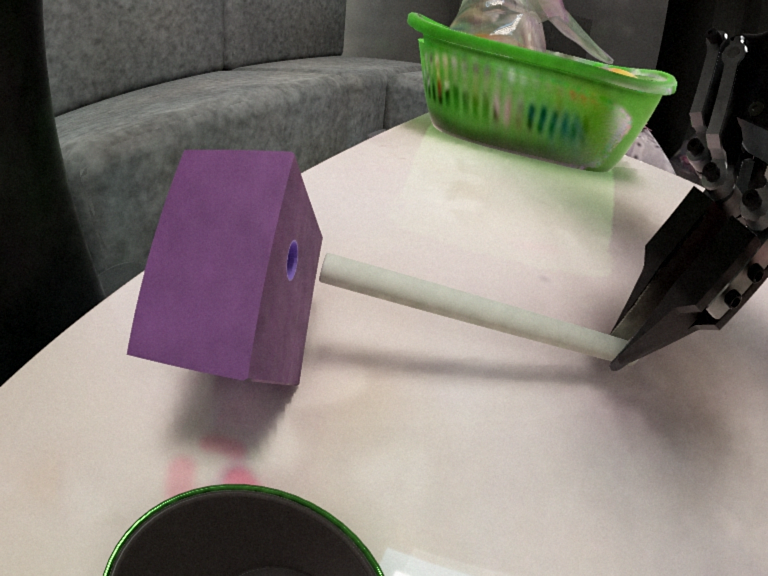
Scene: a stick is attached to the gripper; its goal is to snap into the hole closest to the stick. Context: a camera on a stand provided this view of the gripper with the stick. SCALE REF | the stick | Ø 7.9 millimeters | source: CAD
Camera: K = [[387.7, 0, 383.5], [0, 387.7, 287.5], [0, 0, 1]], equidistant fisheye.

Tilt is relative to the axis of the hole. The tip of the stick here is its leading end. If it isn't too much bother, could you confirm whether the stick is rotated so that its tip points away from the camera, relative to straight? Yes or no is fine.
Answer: No

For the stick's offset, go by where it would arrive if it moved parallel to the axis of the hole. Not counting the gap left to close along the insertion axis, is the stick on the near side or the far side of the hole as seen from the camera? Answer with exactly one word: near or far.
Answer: far

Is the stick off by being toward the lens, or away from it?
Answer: Away from the lens, 11.5 mm.

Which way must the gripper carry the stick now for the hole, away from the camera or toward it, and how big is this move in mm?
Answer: Toward the camera, 11.5 mm.

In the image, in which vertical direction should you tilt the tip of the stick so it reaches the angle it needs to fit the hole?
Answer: Down

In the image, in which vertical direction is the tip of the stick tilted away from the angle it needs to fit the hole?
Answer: Up

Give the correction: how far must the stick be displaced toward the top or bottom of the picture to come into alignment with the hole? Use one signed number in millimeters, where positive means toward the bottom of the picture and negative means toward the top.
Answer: -0.8 mm
